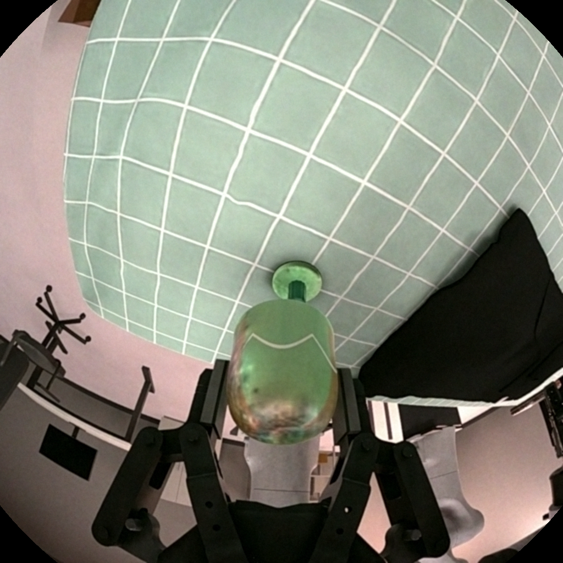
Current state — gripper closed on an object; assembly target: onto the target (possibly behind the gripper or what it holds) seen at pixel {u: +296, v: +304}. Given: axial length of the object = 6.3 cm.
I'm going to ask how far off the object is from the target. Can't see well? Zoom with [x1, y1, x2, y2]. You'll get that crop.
[210, 270, 390, 450]
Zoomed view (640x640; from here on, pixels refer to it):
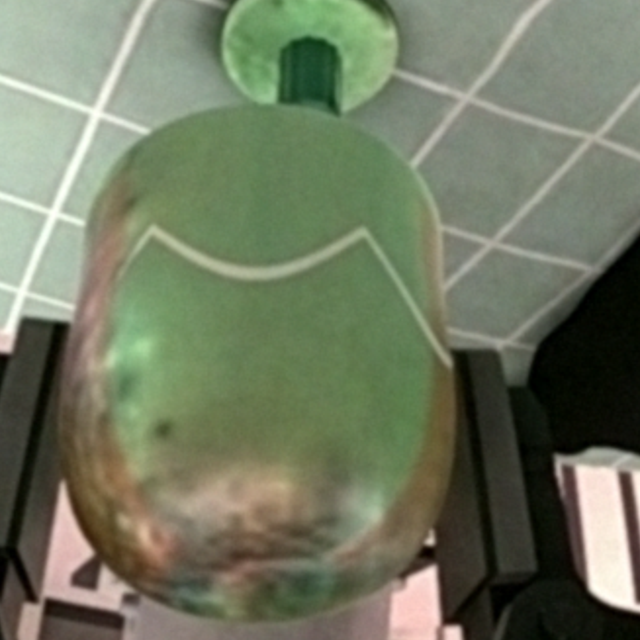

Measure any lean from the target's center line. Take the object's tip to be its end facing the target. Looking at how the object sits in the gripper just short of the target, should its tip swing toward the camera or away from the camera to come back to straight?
Its tip should swing 13° toward the camera.

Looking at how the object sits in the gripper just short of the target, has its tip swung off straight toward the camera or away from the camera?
Its tip has swung 13° away from the camera.

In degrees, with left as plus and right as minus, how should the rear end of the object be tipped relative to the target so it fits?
+2°

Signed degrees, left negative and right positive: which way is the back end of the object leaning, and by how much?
+2°

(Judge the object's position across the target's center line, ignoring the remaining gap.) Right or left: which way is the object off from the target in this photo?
It's off to the left.

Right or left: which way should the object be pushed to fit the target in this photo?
It should be pushed to the right.

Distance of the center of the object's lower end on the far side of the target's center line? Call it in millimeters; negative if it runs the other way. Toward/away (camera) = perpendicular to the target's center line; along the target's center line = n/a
-4.4

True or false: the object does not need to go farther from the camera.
False

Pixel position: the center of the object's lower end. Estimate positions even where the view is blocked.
(262, 253)

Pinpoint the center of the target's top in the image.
(307, 123)

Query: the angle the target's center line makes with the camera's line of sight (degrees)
45°

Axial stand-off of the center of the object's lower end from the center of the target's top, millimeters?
35.9 mm

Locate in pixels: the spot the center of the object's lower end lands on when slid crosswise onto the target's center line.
(302, 270)

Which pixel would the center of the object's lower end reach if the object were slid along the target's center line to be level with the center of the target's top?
(272, 105)

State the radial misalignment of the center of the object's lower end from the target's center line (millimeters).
8.3 mm
